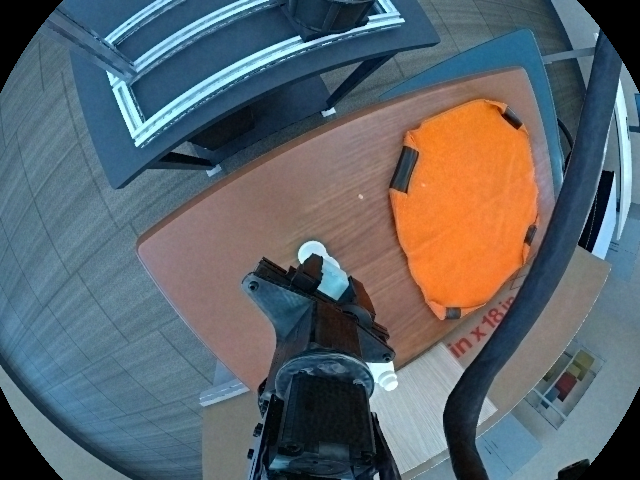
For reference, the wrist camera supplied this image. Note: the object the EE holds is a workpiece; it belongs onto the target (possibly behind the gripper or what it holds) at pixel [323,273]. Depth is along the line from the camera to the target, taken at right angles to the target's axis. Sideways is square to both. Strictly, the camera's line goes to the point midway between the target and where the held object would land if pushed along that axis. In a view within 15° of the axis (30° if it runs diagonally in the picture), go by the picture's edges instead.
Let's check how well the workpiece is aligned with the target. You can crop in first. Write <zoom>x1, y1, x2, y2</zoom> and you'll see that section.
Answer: <zoom>280, 230, 380, 330</zoom>
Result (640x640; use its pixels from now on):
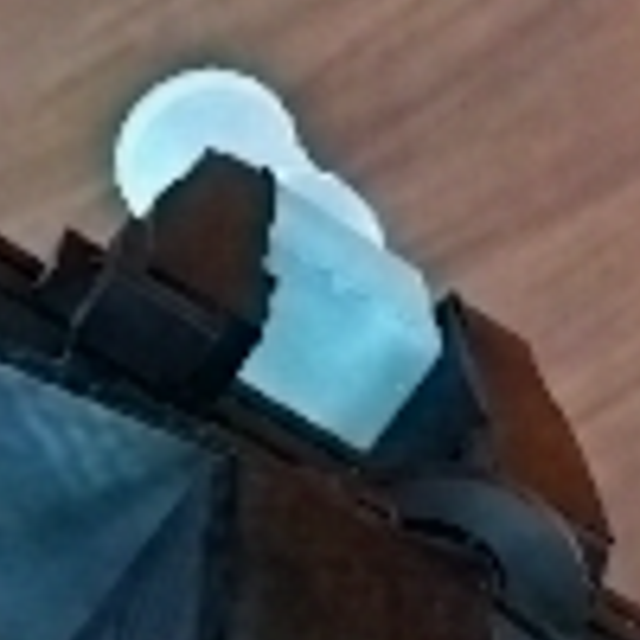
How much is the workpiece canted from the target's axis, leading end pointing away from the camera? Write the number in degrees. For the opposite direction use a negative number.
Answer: +8
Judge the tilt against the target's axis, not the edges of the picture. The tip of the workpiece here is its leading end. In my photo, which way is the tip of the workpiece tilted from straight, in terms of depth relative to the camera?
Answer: Away from the camera
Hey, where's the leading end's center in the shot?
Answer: (288, 298)
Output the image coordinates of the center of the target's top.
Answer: (277, 277)
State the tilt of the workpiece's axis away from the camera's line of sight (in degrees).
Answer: 21°
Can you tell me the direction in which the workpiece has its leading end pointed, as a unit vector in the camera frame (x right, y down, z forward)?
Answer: [-0.01, -0.22, 0.98]
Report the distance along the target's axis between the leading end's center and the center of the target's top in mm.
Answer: 6.4 mm
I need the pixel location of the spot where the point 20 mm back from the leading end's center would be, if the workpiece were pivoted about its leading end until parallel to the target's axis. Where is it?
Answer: (330, 369)
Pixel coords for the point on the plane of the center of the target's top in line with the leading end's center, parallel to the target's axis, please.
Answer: (277, 278)
